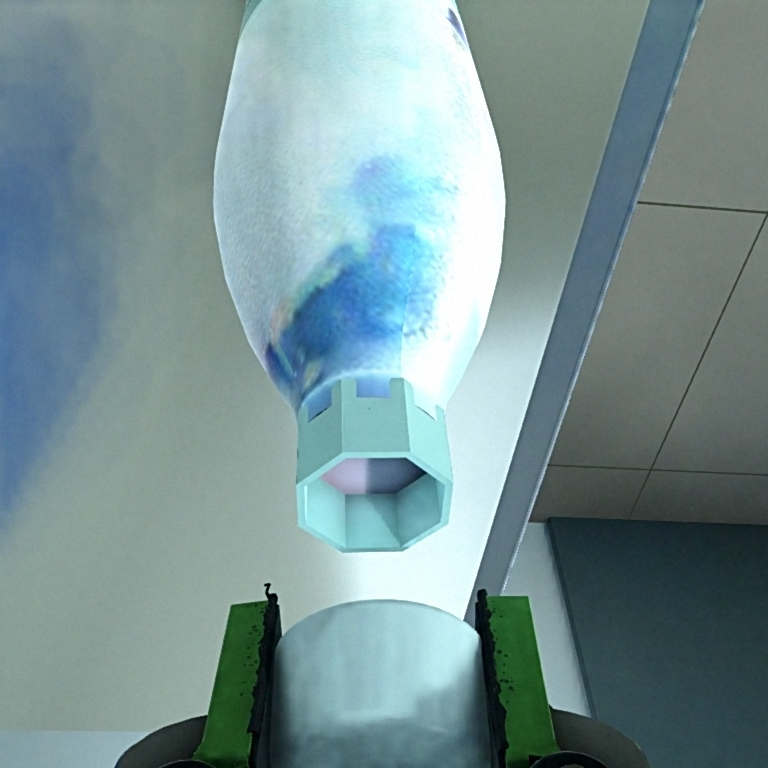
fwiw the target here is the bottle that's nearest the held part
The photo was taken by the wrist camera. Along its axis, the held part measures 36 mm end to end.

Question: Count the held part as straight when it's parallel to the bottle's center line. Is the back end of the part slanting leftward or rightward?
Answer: It slants leftward.
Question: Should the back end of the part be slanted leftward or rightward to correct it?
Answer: It should be slanted rightward.
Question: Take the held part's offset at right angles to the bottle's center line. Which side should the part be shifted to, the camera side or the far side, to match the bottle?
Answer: The camera side, 8.8 mm.
